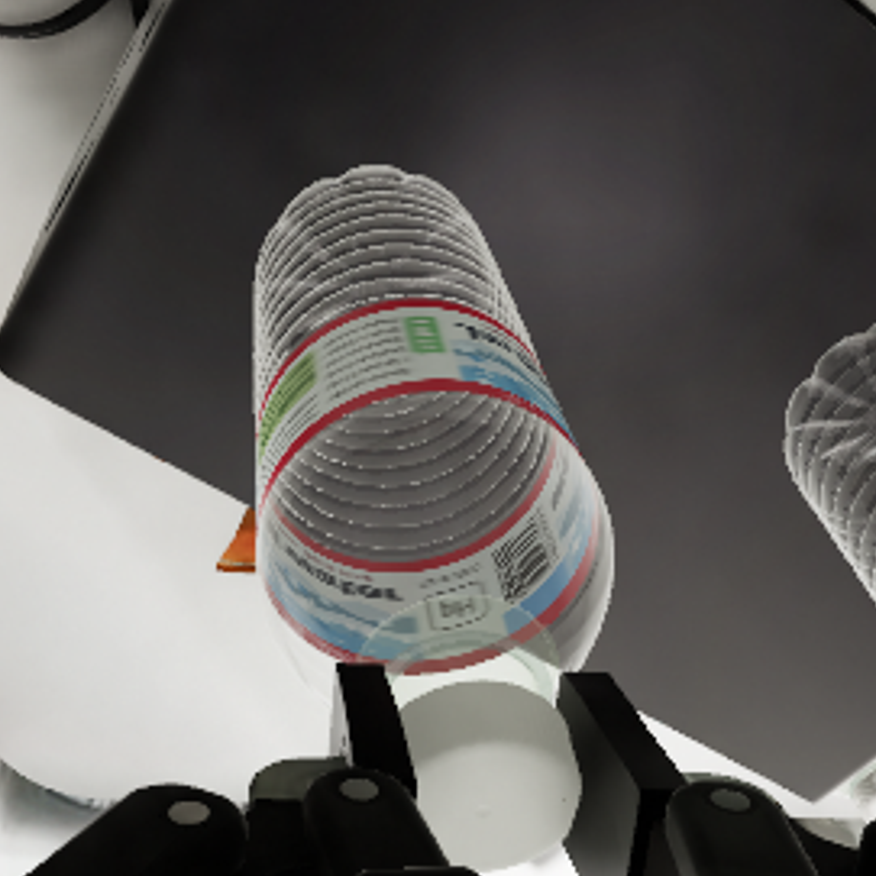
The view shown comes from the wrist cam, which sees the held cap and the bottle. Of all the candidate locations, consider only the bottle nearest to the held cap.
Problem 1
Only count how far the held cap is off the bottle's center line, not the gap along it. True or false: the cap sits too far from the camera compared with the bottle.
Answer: False
